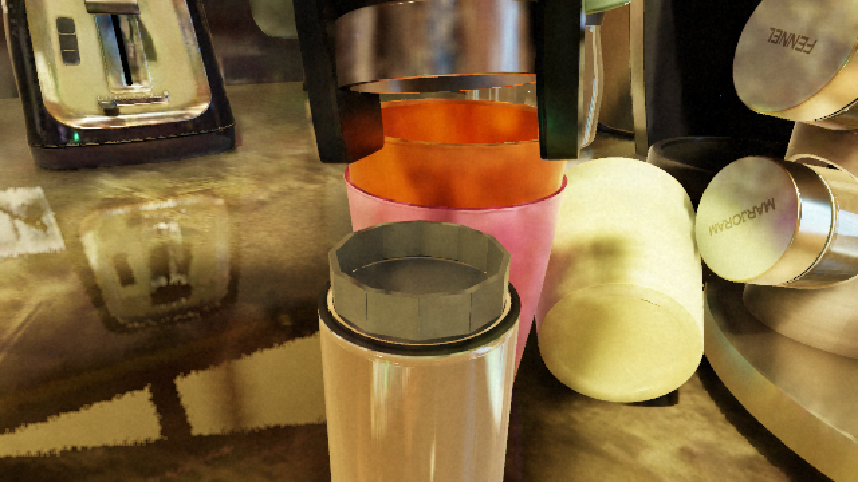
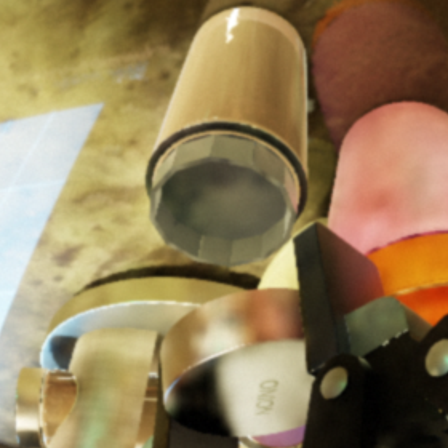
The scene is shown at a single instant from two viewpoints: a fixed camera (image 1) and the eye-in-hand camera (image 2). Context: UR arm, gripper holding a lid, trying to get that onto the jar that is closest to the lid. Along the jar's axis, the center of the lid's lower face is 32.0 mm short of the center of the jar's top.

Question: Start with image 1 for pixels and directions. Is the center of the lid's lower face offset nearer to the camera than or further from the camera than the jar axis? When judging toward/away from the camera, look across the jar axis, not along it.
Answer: further
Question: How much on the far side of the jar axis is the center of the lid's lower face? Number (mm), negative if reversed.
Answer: 14.1
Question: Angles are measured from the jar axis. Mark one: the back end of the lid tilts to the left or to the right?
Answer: left
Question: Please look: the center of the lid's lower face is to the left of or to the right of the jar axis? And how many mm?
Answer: right, 4.3 mm
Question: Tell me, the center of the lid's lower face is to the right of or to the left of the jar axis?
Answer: right
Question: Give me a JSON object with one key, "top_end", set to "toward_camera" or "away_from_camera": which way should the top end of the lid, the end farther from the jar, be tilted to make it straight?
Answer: {"top_end": "toward_camera"}
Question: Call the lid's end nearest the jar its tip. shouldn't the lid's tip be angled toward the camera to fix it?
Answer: no
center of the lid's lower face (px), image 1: (444, 85)
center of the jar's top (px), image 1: (419, 253)
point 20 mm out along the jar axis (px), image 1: (421, 158)
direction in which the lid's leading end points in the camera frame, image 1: [0.05, 0.98, 0.21]
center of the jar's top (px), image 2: (221, 216)
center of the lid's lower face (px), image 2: (256, 347)
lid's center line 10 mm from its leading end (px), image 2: (263, 386)
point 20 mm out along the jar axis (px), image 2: (212, 276)
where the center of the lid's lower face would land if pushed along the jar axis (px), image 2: (264, 245)
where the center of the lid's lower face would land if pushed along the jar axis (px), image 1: (439, 227)
